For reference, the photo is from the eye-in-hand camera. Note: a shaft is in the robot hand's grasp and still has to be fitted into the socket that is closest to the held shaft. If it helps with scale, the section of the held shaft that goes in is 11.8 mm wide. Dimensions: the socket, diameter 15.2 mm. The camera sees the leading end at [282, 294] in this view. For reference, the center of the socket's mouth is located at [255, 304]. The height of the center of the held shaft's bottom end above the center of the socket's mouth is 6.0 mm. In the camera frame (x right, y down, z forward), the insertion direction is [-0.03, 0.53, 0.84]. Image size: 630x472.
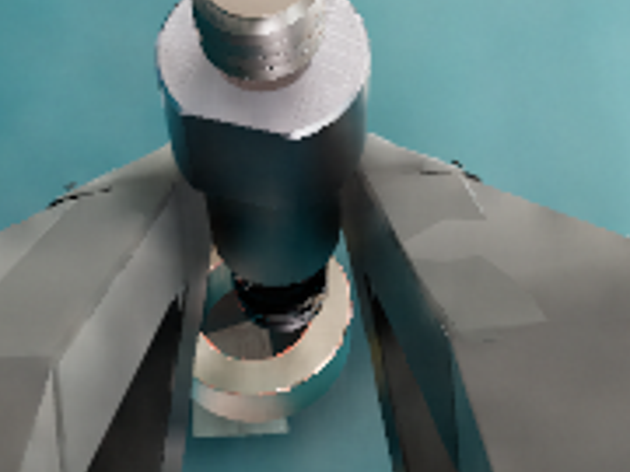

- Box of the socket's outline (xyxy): [196, 251, 313, 359]
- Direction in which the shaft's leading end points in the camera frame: [-0.04, 0.53, 0.84]
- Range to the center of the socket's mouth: 18.3 cm
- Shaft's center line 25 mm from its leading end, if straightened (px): [273, 201]
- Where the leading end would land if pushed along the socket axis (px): [284, 313]
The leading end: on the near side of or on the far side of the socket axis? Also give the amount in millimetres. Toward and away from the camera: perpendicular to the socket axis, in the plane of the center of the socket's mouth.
1.8 mm to the near side
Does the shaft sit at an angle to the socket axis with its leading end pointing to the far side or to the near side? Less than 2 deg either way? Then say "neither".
neither
